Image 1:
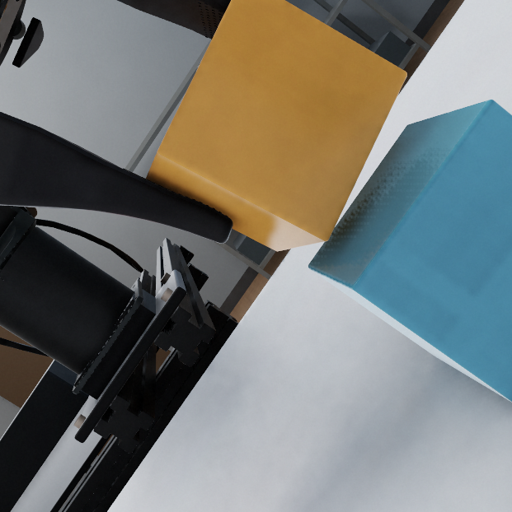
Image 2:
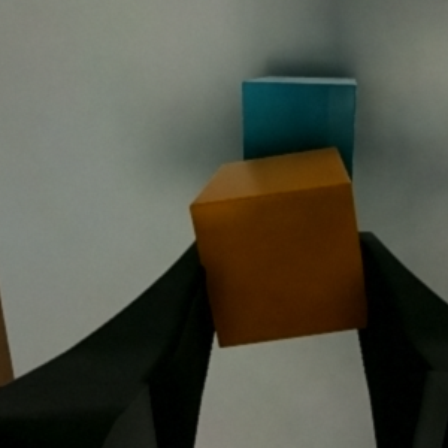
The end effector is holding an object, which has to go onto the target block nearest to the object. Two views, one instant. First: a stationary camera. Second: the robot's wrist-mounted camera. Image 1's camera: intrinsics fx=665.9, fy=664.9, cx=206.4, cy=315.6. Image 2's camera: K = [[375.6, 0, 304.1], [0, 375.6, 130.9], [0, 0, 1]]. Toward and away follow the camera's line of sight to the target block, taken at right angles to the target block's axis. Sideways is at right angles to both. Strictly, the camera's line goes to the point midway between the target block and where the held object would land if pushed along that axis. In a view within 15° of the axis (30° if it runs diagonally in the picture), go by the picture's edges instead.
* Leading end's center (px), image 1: (336, 172)
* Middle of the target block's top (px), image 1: (383, 194)
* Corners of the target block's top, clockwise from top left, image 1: (407, 121), (492, 95), (351, 290), (304, 266)
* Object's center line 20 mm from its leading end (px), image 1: (263, 132)
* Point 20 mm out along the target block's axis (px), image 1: (305, 136)
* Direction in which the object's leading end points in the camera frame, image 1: [0.89, 0.44, 0.16]
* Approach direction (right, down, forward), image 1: [0.82, 0.55, 0.16]
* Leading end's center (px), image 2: (287, 209)
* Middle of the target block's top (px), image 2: (297, 139)
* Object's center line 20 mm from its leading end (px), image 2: (285, 234)
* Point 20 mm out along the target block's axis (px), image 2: (287, 153)
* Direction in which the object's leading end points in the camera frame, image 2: [-0.01, -0.17, 0.98]
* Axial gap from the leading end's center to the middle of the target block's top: 5.9 mm
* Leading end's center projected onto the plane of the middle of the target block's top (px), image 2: (290, 202)
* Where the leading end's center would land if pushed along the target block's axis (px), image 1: (355, 187)
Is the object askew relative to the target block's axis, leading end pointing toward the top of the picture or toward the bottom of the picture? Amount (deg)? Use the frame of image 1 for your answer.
Up, 7 deg
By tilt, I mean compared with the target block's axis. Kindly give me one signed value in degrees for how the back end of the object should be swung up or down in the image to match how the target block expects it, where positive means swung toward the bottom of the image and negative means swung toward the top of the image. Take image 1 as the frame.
-7°
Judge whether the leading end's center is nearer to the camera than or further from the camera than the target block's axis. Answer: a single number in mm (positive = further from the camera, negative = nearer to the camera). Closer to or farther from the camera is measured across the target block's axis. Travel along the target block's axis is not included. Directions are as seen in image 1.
24.1
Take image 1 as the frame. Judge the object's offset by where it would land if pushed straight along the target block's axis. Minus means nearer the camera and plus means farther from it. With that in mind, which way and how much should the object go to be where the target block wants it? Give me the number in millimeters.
-24.1 mm
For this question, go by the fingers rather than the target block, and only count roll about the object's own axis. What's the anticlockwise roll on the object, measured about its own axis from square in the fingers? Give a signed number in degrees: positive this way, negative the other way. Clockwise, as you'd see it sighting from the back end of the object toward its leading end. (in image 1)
10
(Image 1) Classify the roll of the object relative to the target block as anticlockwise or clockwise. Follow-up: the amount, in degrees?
Anticlockwise, 9 deg
